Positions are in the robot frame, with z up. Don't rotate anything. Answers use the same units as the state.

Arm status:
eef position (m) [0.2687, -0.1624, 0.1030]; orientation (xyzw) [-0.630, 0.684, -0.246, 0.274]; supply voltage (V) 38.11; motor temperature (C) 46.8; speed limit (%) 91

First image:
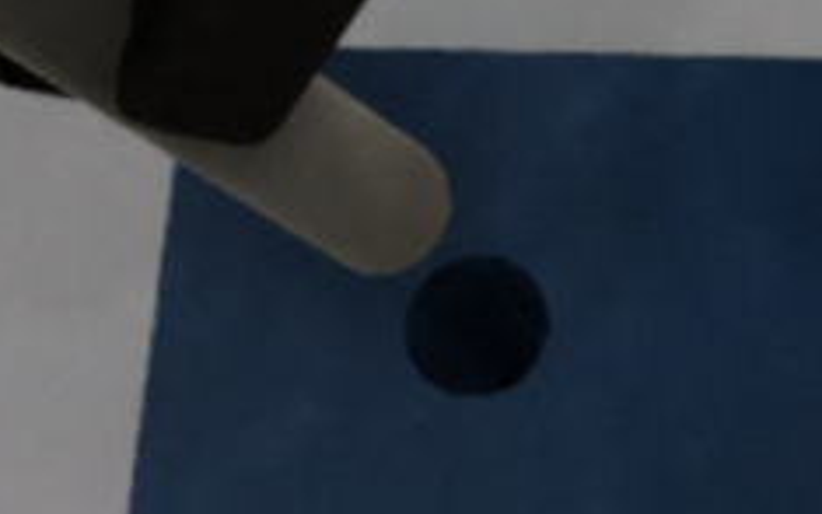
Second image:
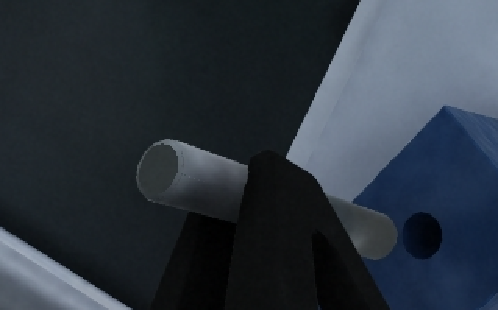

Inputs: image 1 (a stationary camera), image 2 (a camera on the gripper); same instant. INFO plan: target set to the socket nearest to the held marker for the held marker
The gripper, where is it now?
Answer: [0.2687, -0.1624, 0.1030]

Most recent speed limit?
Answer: 91%
